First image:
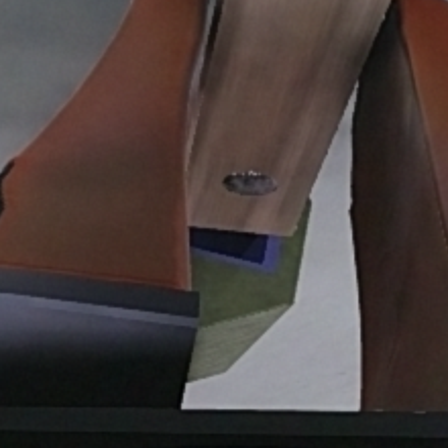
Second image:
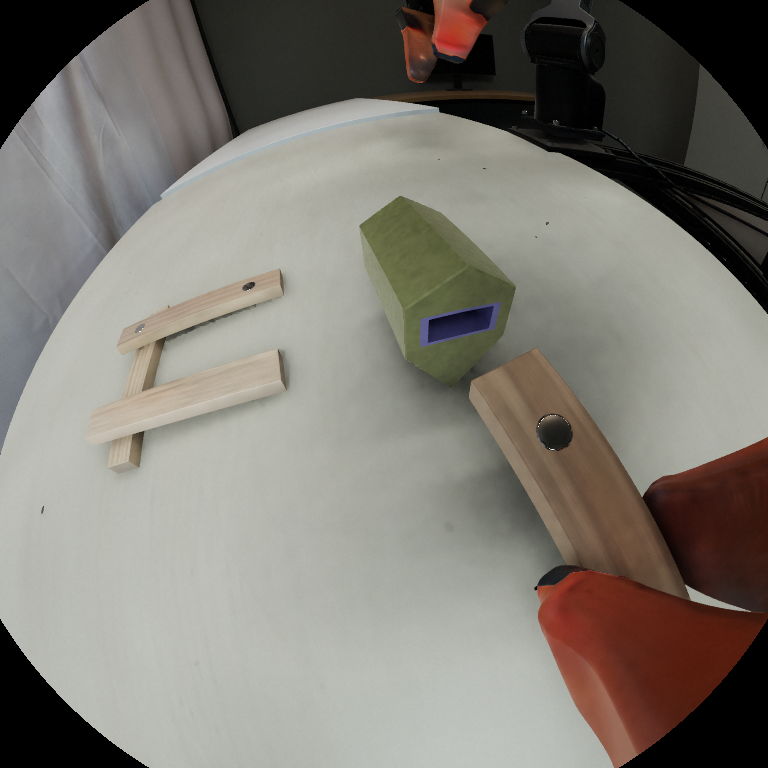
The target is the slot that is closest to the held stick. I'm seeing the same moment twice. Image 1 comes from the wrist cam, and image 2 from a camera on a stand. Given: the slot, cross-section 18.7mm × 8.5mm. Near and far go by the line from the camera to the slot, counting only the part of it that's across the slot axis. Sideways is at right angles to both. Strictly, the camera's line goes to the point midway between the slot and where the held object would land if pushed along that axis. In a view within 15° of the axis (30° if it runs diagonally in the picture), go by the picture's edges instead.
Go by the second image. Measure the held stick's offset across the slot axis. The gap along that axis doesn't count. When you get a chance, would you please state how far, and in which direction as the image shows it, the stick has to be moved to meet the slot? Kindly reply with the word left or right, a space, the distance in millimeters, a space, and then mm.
left 2.4 mm
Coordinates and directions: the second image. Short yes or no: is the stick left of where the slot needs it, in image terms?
No
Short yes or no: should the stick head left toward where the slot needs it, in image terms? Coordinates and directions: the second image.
Yes
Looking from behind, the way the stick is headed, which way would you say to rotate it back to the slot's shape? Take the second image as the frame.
Clockwise.
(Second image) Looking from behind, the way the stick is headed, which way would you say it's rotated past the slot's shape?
Counterclockwise.
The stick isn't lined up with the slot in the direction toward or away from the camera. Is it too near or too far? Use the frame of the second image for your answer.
Too near
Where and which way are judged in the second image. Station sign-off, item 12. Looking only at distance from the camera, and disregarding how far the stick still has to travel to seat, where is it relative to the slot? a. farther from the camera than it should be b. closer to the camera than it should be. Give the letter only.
b
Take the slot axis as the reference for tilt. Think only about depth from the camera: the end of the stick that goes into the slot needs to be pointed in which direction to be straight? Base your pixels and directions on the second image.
Away from the camera
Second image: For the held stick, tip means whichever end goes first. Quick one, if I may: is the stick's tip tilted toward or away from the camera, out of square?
Toward
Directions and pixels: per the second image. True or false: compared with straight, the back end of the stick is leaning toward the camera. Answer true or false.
false
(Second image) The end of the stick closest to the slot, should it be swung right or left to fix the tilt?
It should be swung right.
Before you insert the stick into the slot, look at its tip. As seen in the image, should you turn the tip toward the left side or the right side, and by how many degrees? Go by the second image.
The right side, 5 degrees
